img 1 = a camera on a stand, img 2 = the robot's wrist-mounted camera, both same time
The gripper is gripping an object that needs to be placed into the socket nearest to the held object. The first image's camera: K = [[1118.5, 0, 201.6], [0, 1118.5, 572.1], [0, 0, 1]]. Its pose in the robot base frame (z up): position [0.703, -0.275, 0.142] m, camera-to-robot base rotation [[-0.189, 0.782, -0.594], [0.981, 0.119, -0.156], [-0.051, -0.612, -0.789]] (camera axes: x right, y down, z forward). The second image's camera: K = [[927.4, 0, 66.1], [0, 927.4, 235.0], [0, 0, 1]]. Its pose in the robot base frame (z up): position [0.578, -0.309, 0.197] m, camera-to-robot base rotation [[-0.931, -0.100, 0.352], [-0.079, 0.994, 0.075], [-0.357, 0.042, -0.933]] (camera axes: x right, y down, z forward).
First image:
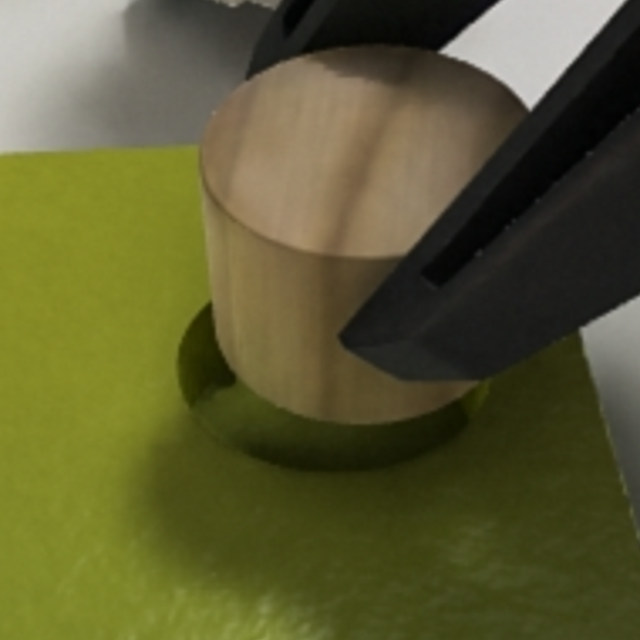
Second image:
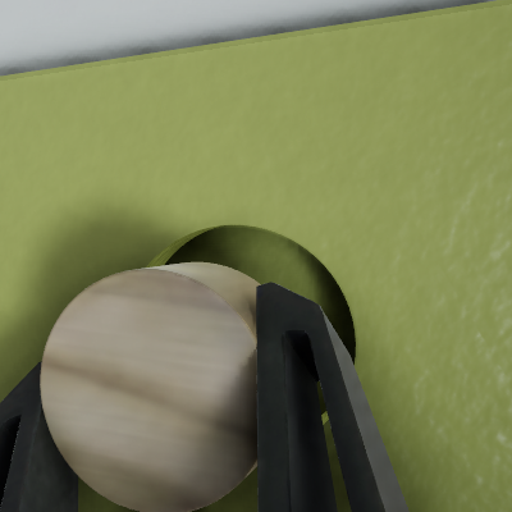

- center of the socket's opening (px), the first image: (331, 358)
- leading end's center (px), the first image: (359, 315)
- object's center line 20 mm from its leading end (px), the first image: (367, 156)
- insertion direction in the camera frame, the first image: [0.05, 0.61, 0.79]
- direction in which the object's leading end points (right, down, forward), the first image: [0.08, 0.55, 0.83]
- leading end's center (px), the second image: (199, 367)
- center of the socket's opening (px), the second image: (234, 341)
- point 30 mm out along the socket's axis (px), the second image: (189, 376)
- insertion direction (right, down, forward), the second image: [0.36, -0.04, 0.93]
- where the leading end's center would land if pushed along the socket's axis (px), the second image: (212, 357)
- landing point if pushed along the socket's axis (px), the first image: (354, 379)
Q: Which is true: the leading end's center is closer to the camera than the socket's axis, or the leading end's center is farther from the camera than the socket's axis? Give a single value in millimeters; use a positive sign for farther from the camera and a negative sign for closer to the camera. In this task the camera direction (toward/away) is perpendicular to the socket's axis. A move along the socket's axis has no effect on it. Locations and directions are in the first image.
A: -3.4
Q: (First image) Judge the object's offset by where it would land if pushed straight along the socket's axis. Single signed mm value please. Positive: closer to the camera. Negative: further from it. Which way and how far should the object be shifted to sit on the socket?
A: -3.4
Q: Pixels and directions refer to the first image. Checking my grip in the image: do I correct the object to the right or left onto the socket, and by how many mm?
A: Left, 2.8 mm
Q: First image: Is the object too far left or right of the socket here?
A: right
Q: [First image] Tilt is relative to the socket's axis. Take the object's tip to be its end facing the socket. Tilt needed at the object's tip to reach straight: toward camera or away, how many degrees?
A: Toward, 4.6°
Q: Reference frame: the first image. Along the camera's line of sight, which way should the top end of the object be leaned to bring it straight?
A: Away from the camera
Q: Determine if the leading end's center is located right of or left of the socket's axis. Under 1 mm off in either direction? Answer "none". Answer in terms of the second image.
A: left
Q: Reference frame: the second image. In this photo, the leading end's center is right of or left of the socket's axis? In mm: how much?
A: left, 3.4 mm
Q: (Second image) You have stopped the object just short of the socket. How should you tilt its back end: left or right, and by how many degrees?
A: Right, 4.6°
